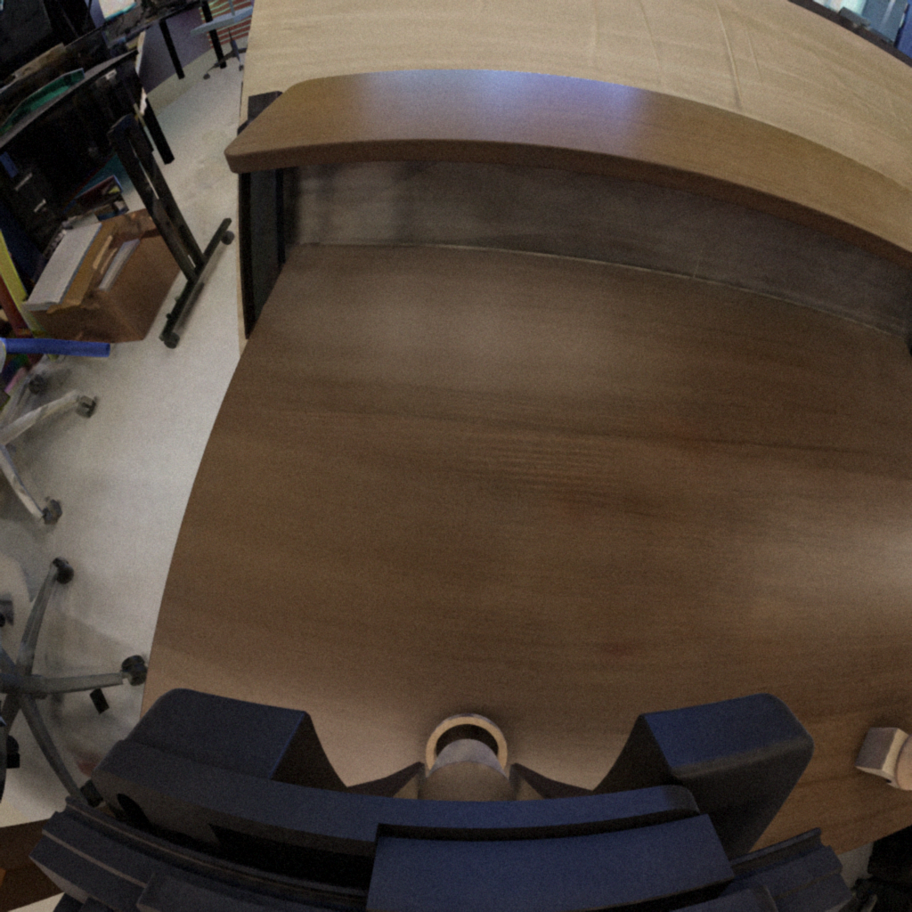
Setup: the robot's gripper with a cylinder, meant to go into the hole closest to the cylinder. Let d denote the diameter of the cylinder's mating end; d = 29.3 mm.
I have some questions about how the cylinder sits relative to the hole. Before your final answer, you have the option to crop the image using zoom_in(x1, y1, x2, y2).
zoom_in(390, 650, 560, 820)
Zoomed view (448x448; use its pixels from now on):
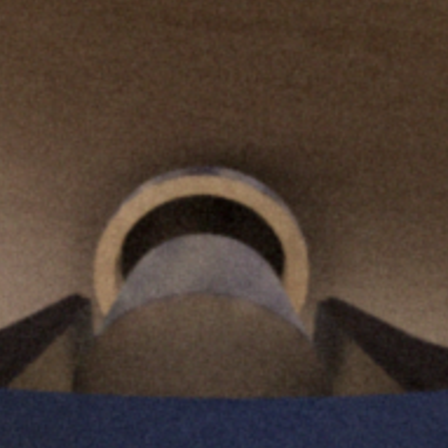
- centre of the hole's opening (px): (201, 274)
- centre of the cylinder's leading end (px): (202, 309)
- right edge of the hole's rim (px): (288, 273)
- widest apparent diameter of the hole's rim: 174 px
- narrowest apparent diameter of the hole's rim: 157 px
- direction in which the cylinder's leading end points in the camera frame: [0.02, 0.50, 0.87]
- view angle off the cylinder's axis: 8°
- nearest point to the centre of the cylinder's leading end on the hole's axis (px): (199, 289)
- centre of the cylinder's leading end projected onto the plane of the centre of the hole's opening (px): (203, 294)
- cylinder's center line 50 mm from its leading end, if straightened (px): (197, 386)
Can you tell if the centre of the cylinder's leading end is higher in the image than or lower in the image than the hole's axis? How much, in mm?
lower, 4 mm
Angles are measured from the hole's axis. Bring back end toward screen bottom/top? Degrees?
Toward screen bottom, 5°
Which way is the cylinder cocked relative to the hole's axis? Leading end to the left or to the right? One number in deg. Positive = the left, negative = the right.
1
